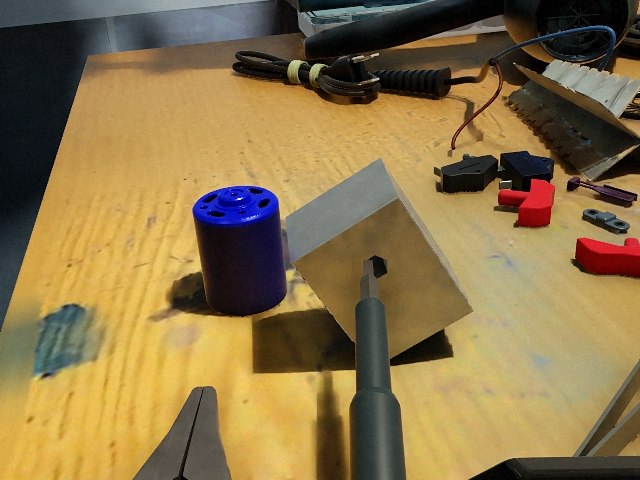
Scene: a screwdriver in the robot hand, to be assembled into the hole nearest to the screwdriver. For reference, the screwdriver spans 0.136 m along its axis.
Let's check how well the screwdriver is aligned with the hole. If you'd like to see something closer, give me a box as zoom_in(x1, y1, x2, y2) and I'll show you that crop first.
zoom_in(300, 220, 430, 350)
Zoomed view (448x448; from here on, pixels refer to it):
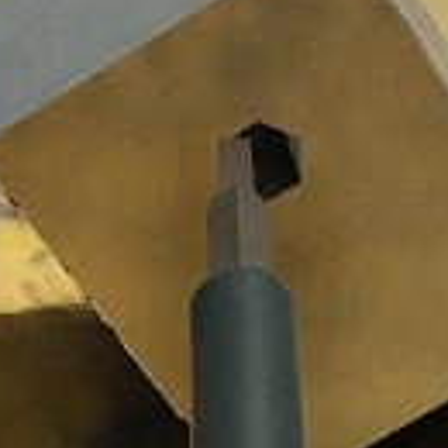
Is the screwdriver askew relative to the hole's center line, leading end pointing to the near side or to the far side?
near side
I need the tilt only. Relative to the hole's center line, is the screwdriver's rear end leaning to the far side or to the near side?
far side
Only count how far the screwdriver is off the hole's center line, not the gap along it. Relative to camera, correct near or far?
Far
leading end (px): [233, 140]
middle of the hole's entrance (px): [260, 163]
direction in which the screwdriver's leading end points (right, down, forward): [0.02, -0.60, 0.80]
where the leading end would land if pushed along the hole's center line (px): [229, 126]
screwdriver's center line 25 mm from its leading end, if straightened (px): [290, 328]
